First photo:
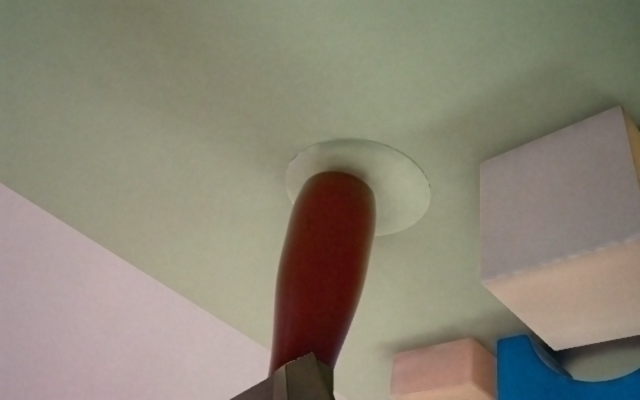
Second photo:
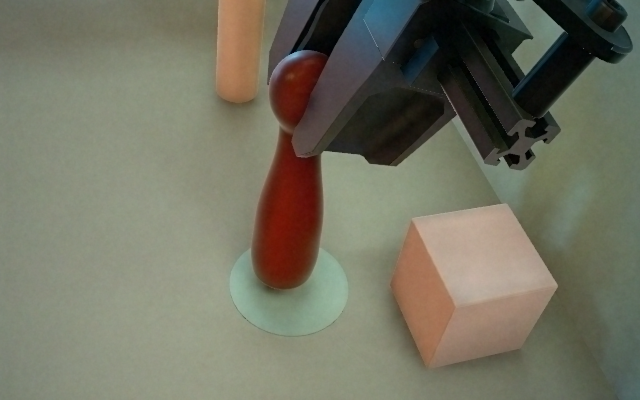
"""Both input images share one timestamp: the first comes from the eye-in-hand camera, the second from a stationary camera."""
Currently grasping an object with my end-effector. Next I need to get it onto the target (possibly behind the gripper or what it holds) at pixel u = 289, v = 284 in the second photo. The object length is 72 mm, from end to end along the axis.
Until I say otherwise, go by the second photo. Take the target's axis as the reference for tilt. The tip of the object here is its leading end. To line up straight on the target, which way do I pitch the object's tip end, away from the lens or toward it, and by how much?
Away from the lens, 2°
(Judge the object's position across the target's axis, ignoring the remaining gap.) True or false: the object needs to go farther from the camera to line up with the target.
False
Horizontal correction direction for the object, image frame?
right
